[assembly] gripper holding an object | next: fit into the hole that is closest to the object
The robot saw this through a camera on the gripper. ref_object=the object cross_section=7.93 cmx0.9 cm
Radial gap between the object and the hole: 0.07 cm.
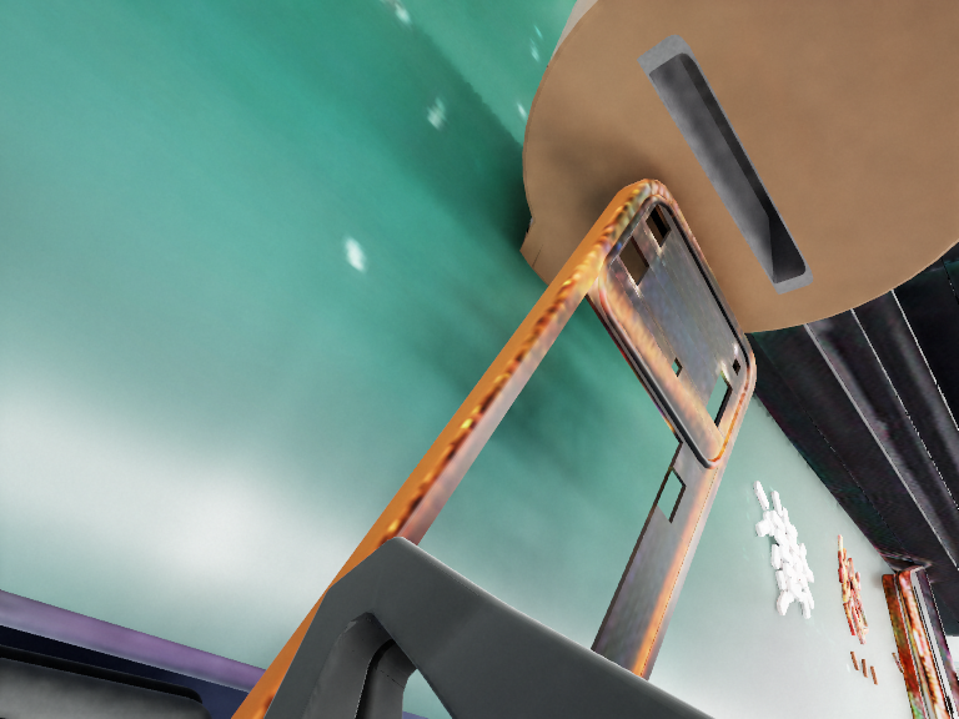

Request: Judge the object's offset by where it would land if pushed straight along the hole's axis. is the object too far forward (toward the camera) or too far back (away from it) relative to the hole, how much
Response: too far back, 25.2 mm
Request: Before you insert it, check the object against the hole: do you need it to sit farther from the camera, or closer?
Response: Closer
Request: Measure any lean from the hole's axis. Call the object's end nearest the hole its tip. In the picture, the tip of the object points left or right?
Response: right
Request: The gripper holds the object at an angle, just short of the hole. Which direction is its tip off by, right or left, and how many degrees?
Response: Right, 15 degrees
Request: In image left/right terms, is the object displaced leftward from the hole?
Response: Yes
